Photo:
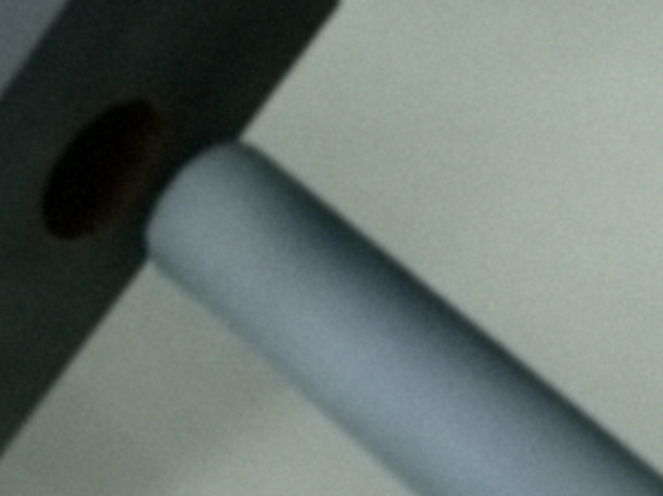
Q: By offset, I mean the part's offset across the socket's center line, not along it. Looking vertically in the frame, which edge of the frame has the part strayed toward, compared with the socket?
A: The top edge
